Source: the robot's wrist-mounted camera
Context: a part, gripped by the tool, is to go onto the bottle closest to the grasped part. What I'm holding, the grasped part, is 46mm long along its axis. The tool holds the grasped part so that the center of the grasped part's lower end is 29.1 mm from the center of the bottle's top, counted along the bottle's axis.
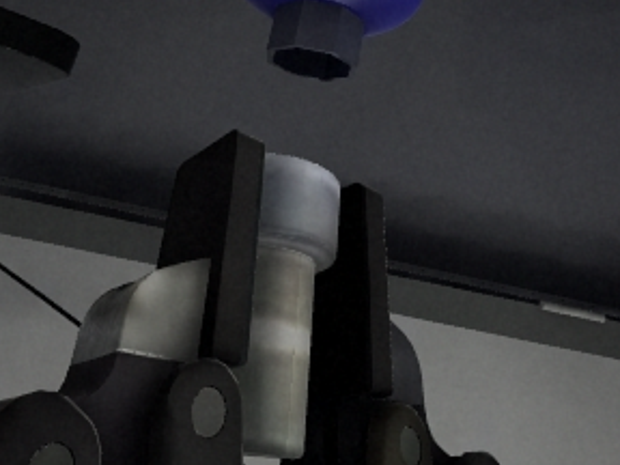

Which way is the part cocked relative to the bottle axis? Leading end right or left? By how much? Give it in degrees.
5° left

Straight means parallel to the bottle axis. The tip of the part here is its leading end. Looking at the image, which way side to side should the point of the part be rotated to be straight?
Right

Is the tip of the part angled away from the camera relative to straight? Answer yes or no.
yes

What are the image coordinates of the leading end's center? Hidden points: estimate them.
[273, 183]

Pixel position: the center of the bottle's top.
[310, 64]

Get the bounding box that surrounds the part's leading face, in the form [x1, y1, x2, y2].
[207, 152, 340, 209]

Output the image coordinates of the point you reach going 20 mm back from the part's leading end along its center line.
[262, 283]

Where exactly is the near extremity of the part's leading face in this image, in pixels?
[277, 153]

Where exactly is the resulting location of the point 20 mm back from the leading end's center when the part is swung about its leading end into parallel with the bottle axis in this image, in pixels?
[252, 285]

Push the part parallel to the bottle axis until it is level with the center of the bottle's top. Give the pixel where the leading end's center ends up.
[299, 58]
